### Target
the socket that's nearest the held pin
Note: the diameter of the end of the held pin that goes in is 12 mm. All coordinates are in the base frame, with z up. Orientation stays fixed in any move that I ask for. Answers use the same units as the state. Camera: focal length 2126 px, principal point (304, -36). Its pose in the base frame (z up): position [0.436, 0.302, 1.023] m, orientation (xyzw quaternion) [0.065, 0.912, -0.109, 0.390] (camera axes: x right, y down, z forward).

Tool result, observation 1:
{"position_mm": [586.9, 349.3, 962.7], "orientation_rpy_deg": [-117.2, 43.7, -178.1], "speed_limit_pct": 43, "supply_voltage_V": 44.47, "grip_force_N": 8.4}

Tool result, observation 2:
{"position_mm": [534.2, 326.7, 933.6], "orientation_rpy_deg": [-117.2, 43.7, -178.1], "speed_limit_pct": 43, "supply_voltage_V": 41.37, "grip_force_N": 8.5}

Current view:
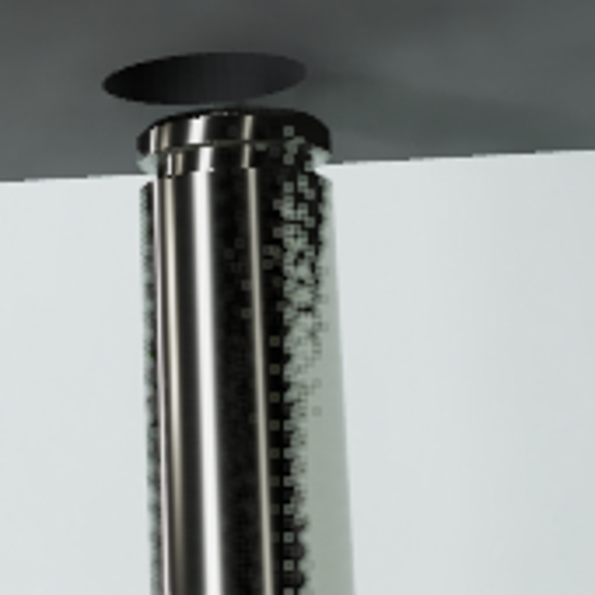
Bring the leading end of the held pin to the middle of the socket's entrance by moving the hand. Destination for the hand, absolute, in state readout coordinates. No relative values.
[534.2, 323.9, 935.8]
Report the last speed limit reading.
43%
